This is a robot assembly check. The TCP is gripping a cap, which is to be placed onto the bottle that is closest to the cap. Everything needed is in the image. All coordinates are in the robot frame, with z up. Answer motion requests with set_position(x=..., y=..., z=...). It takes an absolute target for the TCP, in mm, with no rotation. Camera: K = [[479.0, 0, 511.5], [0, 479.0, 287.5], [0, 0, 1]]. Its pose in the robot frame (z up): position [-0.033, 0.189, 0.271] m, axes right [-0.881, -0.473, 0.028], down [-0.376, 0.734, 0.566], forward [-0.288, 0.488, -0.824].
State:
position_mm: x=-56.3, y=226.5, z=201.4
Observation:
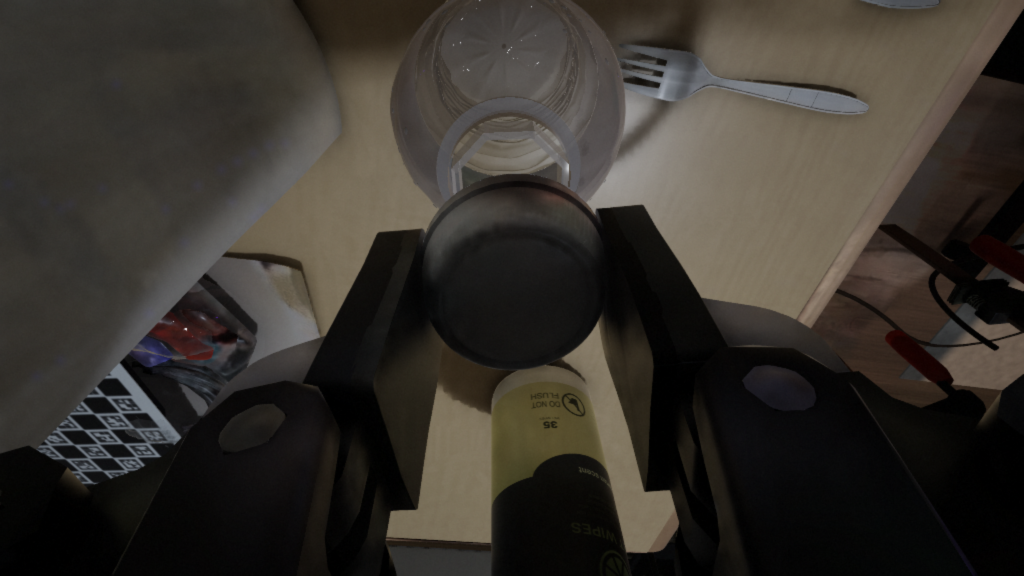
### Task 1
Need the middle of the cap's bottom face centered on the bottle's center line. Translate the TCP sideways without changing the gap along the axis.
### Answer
set_position(x=-55.3, y=224.4, z=201.4)
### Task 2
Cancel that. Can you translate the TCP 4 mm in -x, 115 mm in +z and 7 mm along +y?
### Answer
set_position(x=-60.3, y=233.5, z=316.4)
